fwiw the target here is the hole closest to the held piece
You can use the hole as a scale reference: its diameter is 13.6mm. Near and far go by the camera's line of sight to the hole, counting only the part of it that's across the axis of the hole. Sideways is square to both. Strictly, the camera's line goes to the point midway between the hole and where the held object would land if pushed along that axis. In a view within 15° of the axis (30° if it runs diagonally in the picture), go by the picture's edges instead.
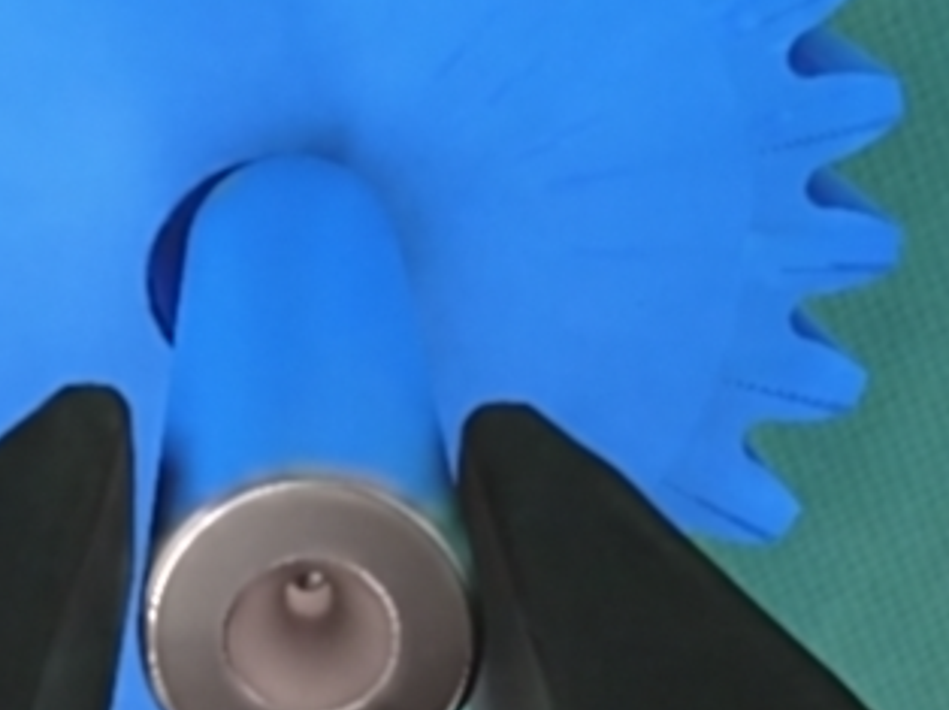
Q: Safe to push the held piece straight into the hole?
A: Not yet. Tilt the held piece's tail end 6° to the right and 12° further from the camera, pivoting on its leading end. Shift the held piece 1.7 mm to the left and 2.7 mm further from the camera. Then guide it straight in.
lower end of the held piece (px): (292, 255)
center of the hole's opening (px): (267, 273)
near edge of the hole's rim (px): (222, 178)
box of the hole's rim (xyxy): [154, 167, 378, 376]
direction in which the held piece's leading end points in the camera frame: [0.03, -0.17, 0.99]
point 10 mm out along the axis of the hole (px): (301, 346)
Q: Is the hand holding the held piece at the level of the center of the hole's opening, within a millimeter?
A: no
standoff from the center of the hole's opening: 4.9 mm
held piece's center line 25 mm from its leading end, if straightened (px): (397, 470)
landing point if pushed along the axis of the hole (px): (276, 222)
